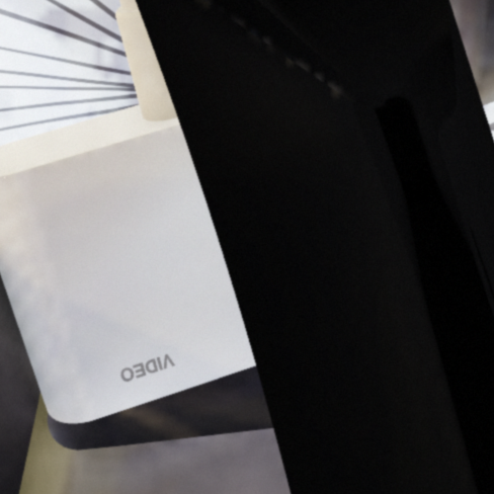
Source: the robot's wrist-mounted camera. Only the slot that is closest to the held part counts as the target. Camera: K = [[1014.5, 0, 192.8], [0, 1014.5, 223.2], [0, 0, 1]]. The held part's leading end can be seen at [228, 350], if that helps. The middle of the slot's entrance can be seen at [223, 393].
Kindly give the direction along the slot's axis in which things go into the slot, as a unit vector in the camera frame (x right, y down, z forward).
[0.21, 0.65, 0.73]
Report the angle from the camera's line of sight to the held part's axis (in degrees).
58
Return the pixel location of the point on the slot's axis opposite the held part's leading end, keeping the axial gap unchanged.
[210, 358]
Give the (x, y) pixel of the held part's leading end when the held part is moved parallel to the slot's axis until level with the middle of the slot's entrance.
[240, 386]
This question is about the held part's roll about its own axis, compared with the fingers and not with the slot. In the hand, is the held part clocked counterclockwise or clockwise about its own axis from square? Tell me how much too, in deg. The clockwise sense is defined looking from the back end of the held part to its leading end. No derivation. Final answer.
23 degrees counterclockwise
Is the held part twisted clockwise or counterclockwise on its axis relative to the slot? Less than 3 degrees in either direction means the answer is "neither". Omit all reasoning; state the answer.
Counterclockwise
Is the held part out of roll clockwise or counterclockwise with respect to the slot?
Counterclockwise
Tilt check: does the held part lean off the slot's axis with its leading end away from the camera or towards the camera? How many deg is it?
22 degrees towards
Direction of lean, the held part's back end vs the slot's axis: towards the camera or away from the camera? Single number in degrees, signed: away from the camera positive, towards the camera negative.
22
